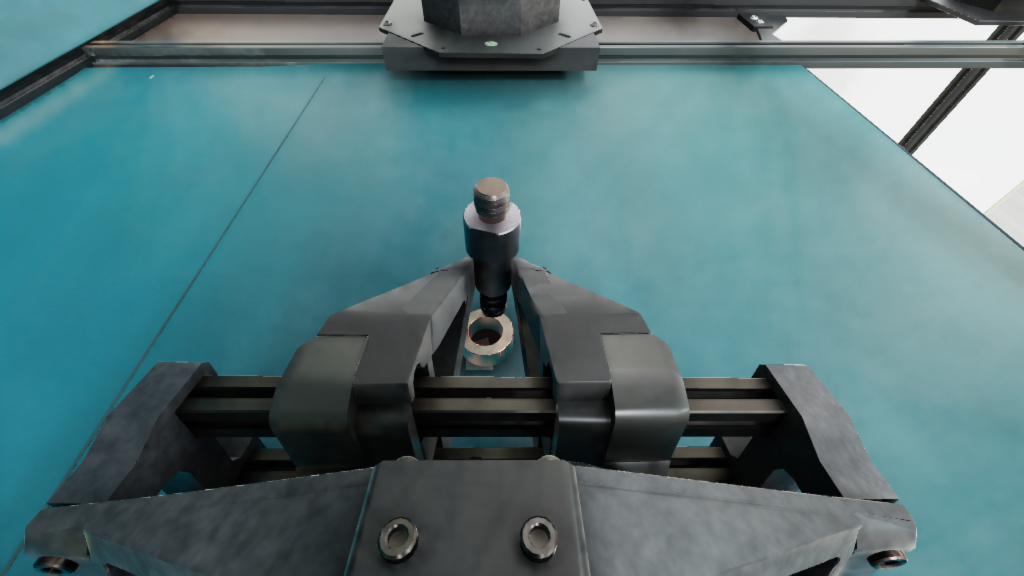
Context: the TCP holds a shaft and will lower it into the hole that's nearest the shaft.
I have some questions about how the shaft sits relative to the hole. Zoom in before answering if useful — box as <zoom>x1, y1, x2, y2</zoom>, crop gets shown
<zoom>420, 250, 580, 410</zoom>
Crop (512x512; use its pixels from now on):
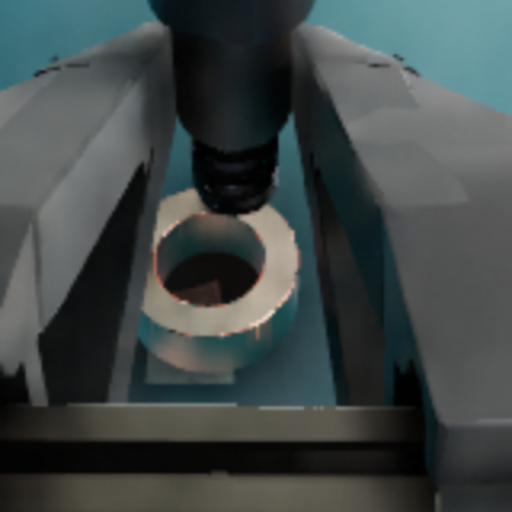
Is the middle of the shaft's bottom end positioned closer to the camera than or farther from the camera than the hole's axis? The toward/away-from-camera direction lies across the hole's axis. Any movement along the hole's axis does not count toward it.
farther
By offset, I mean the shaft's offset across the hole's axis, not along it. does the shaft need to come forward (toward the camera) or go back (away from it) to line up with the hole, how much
forward, 7.9 mm
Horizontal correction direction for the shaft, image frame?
left
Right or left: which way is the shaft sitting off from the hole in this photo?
right
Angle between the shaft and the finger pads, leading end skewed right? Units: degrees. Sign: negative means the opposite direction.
-1
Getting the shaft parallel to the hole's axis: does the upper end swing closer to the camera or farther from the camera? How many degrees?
farther, 1°
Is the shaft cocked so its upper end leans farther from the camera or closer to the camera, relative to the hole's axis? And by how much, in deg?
closer, 1°
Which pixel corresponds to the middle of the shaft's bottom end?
(236, 188)
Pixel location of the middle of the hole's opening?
(209, 258)
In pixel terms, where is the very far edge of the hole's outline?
(207, 213)
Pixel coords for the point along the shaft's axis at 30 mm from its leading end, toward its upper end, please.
(233, 46)
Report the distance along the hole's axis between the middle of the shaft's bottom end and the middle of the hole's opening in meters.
0.0055 m
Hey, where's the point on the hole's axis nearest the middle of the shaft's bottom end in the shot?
(208, 236)
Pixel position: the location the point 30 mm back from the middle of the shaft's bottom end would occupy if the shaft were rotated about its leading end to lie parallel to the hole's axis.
(229, 43)
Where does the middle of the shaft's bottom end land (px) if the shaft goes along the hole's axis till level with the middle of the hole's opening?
(237, 210)
